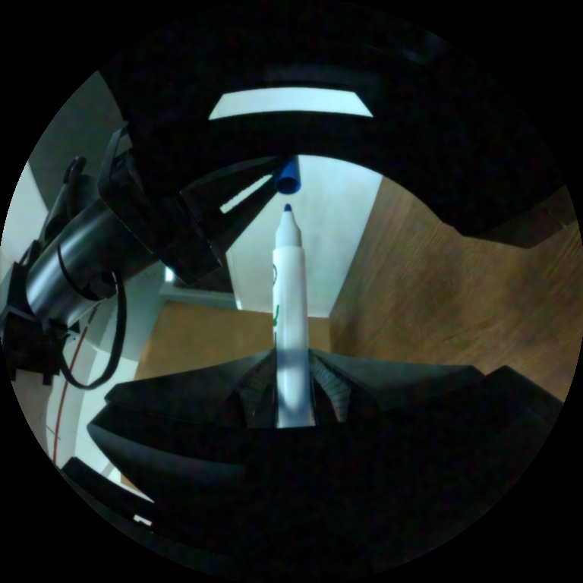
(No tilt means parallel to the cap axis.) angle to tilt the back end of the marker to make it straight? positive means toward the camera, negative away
+9°

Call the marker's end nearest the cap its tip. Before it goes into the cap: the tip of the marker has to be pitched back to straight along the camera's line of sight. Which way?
Away from the lens

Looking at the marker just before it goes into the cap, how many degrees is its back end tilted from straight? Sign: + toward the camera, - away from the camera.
-9°
